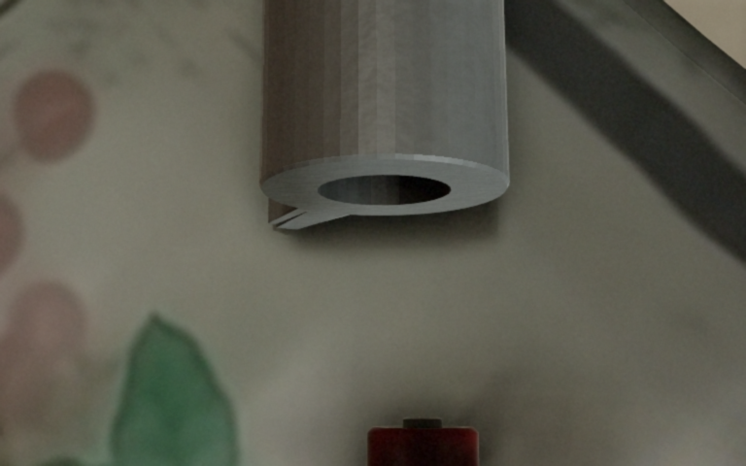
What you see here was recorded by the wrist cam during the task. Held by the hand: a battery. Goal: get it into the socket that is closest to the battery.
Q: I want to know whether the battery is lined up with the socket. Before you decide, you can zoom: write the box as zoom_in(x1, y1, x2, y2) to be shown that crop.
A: zoom_in(220, 6, 680, 466)
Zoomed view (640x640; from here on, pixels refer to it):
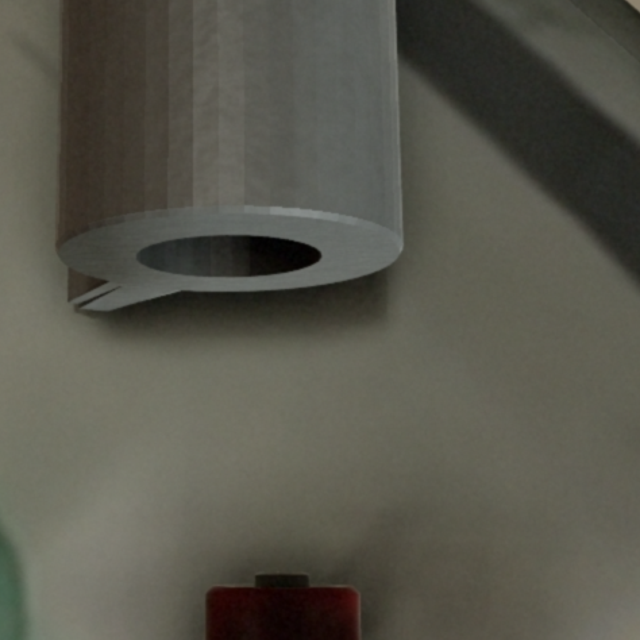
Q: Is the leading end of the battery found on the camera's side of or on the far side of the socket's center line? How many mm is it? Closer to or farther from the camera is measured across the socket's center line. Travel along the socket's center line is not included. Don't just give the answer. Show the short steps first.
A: Leading end at (282, 572), socket at (228, 257)
Gap along the axis ≈ 29.9 mm
Pushed straight in, it lands at (277, 253)
Its miss has a component of 4.1 px towards the camera
Scale that way ≈ 2.37 px/mm
Offset = 4.1 / 2.37 = 1.7 mm
Final answer: Camera's side, 1.7 mm
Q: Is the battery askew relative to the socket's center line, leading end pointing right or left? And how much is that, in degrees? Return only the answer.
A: 0 deg
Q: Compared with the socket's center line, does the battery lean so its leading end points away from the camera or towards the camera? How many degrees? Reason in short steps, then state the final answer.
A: If it were straight, the battery would be seen about 91° from end-on
It's seen about 91° from end-on
Its back end leans 91 - 91 = 0°
Final answer: 0 deg
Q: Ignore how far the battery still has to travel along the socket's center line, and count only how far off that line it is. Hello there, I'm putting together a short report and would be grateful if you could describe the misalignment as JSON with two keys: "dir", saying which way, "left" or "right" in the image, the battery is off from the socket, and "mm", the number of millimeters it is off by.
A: {"dir": "right", "mm": 4.7}
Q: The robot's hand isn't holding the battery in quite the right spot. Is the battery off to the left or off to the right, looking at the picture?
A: It's off to the right.
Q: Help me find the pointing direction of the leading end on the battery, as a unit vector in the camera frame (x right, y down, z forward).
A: [0.00, -0.98, 0.18]
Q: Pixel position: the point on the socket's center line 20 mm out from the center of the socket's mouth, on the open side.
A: (230, 464)
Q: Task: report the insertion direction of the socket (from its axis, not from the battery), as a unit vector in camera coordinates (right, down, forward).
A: [0.00, -0.98, 0.18]
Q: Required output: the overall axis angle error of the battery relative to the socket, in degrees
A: 0 deg
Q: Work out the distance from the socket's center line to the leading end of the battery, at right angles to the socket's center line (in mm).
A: 5.0 mm
